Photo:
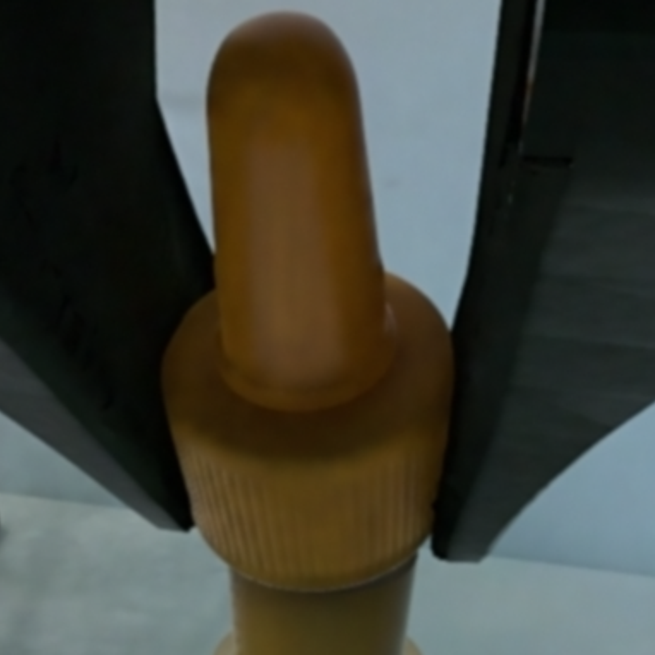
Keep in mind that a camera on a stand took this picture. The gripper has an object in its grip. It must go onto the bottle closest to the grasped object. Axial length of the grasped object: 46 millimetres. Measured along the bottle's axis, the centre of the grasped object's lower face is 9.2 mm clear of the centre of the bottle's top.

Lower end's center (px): [318, 488]
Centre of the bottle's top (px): [322, 546]
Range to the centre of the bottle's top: 11.0 cm
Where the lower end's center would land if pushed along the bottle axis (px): [316, 557]
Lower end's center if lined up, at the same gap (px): [324, 478]
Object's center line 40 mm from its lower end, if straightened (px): [330, 59]
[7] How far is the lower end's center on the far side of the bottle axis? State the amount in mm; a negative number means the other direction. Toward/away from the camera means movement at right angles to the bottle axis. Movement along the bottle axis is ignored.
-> -3
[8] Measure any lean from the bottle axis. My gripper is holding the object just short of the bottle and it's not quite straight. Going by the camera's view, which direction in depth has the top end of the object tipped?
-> Toward the camera
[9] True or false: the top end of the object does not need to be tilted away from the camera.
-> False
